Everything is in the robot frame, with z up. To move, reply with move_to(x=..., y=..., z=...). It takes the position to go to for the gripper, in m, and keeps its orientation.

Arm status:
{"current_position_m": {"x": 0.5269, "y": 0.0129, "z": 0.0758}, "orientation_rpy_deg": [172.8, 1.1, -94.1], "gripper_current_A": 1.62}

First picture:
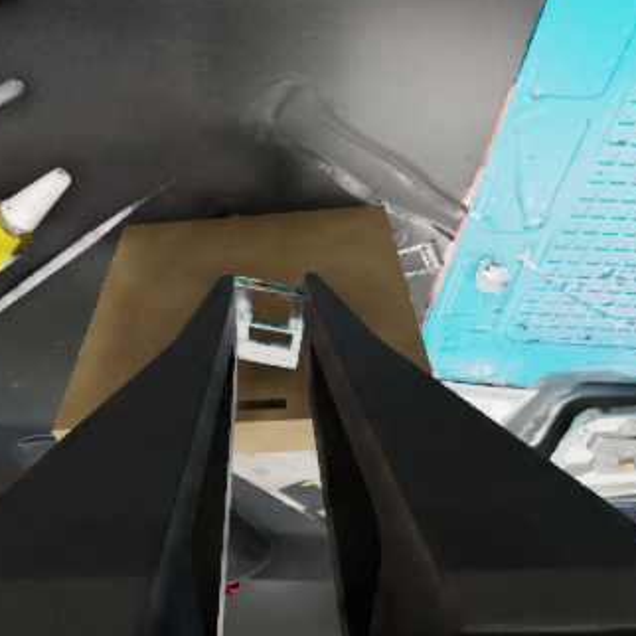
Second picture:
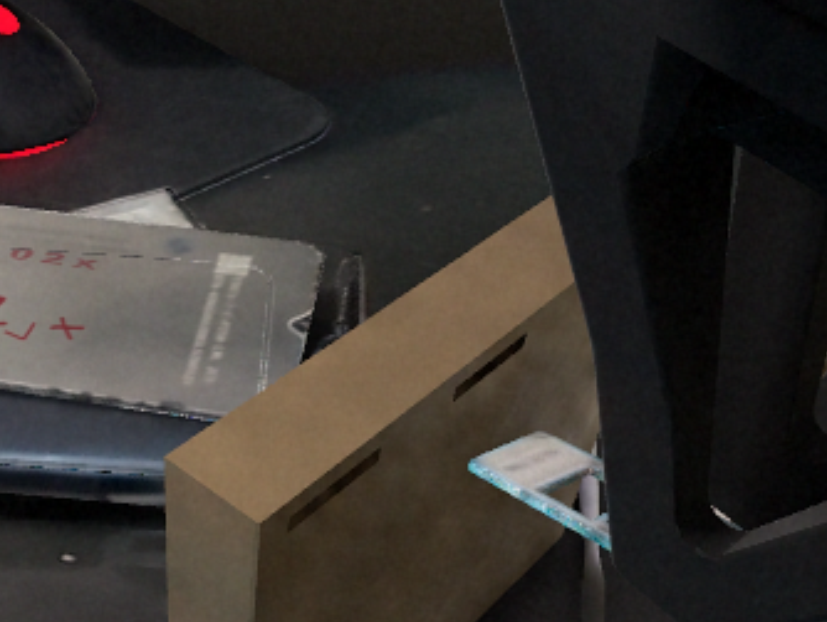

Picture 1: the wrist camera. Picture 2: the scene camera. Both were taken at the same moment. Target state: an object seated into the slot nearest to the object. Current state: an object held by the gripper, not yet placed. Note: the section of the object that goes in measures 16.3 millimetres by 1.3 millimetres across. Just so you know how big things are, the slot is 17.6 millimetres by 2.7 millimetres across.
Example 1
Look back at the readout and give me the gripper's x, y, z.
{"x": 0.5269, "y": 0.0129, "z": 0.0758}
